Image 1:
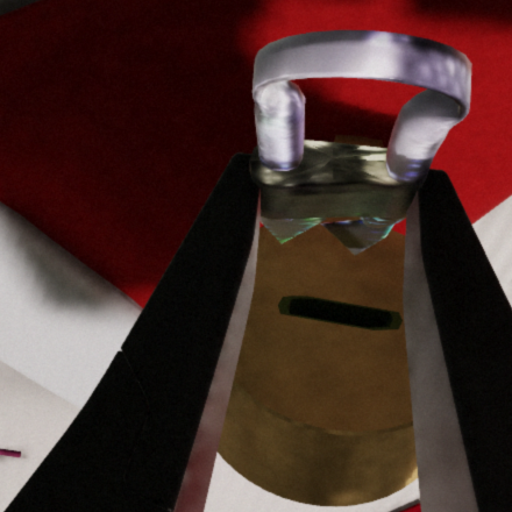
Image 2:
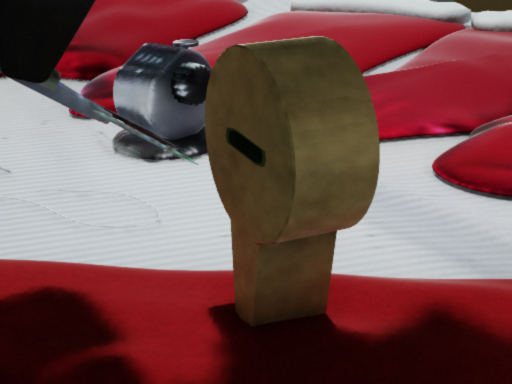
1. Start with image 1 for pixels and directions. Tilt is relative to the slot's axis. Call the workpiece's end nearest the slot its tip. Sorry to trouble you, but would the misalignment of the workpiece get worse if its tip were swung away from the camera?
Yes
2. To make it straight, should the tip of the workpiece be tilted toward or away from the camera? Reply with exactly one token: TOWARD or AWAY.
TOWARD
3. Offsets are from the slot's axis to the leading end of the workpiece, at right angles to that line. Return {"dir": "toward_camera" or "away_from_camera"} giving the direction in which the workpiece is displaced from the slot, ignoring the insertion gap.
{"dir": "toward_camera"}
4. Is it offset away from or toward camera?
Toward
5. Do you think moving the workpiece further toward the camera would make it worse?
Yes
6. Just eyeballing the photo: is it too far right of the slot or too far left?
It's too far left.
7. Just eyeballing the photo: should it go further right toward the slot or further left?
It should go further right.
